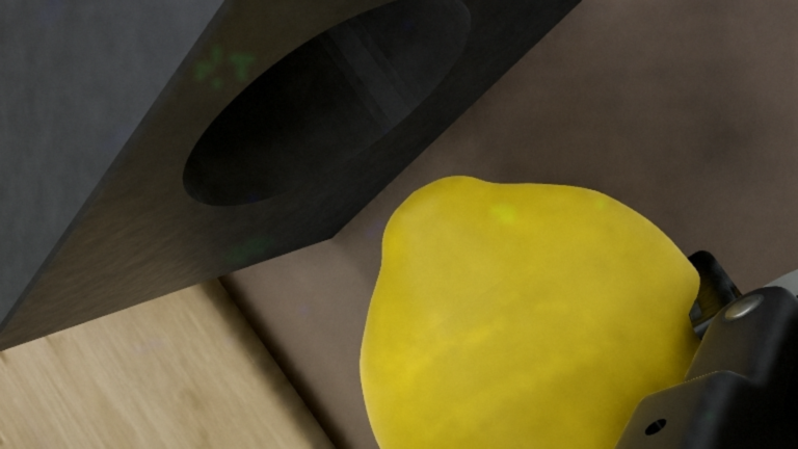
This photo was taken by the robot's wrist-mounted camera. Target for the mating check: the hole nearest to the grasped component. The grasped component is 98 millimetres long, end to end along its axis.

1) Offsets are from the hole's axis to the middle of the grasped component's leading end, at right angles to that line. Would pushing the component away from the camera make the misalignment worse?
No

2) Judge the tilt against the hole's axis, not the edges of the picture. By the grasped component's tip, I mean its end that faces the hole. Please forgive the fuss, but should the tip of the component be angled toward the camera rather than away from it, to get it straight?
No

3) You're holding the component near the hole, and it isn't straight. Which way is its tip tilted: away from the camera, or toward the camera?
toward

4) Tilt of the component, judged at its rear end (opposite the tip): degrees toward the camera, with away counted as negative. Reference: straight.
-14°
